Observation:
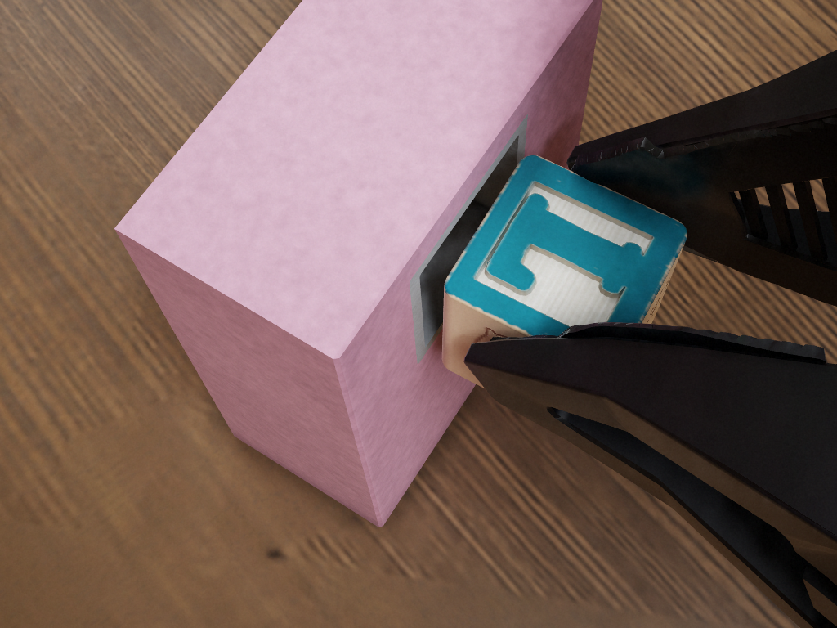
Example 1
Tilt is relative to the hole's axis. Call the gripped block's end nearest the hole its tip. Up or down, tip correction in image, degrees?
Up 3°
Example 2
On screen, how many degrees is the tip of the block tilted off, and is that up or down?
3°, down
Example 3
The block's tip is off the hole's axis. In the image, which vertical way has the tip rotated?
Down
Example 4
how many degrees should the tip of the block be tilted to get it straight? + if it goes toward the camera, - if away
-2°
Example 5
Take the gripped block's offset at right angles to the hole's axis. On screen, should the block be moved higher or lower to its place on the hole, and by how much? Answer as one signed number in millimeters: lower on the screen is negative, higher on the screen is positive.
+1.5 mm
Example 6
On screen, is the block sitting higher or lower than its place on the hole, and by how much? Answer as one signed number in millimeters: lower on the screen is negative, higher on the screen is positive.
-1.5 mm
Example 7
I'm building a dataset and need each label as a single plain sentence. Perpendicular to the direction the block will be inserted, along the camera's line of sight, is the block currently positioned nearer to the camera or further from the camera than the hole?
It is positioned nearer to the camera.
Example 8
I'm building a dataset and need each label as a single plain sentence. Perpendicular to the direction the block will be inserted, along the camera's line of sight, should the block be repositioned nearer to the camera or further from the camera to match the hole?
It should be repositioned further from the camera.
